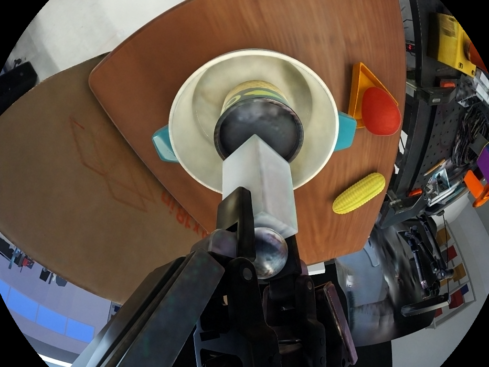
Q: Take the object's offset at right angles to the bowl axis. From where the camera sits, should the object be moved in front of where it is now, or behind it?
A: in front

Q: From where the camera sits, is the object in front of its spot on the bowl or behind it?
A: behind

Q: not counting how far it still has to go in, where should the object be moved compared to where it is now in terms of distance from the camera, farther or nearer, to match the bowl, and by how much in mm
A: nearer, 13.0 mm
